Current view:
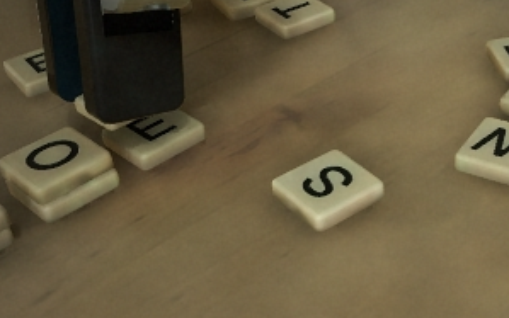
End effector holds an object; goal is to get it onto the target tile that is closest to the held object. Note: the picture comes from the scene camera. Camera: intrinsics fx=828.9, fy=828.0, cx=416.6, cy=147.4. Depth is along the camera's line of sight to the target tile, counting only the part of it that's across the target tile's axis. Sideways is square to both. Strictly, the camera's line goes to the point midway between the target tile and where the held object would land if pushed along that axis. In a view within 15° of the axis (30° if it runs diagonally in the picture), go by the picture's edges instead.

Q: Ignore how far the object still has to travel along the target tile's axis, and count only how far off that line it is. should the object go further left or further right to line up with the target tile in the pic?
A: further right

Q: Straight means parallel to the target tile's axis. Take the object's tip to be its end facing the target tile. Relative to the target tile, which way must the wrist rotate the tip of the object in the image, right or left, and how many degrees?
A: Left, 4.5 degrees

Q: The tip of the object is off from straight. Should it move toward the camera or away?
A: away

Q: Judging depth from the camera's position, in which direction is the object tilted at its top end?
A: Away from the camera's position
